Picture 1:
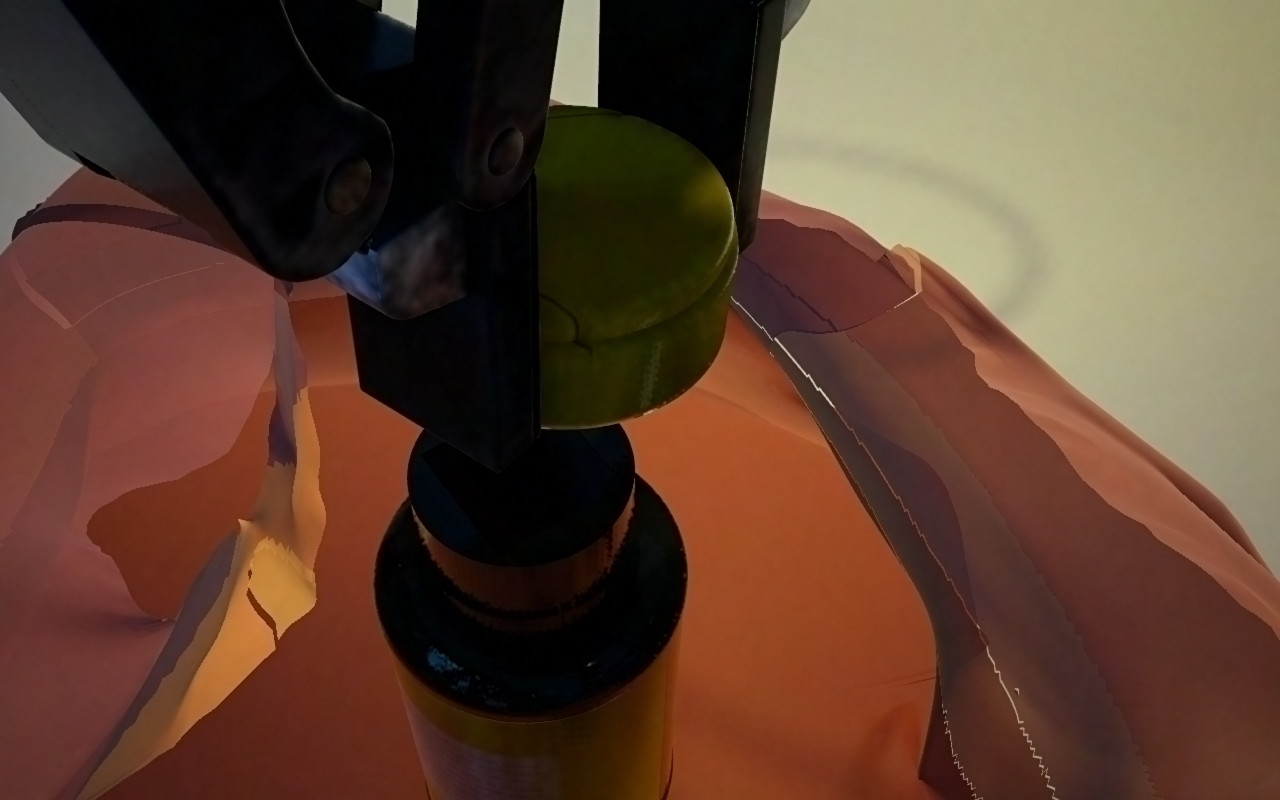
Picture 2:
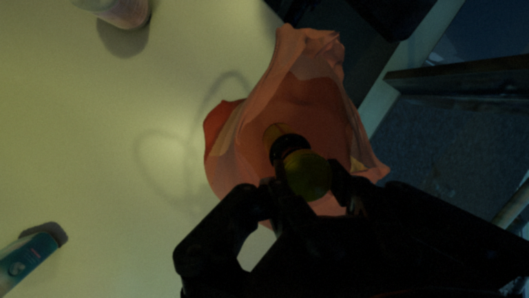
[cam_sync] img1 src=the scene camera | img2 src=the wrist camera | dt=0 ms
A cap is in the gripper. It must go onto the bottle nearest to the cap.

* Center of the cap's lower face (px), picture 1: [564, 309]
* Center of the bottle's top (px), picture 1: [521, 469]
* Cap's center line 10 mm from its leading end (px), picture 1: [564, 246]
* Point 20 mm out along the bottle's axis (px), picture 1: [513, 381]
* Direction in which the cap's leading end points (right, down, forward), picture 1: [-0.04, 0.69, 0.73]
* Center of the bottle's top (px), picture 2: [297, 163]
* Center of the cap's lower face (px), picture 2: [303, 171]
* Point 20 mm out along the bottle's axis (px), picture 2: [302, 171]
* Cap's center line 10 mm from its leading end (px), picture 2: [306, 176]
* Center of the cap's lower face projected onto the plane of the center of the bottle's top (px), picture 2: [293, 157]
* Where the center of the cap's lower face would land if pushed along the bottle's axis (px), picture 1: [571, 472]
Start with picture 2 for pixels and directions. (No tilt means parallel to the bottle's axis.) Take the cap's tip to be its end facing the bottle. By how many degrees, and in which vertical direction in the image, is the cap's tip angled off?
2° up
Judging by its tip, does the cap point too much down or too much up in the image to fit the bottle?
up
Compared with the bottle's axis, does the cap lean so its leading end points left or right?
Right
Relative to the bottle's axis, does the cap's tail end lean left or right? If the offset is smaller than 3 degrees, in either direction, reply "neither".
Left
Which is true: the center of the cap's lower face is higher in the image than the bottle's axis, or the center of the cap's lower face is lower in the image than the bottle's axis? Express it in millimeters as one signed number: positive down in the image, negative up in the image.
-6.1
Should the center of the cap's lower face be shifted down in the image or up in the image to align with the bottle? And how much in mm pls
6.1 mm down
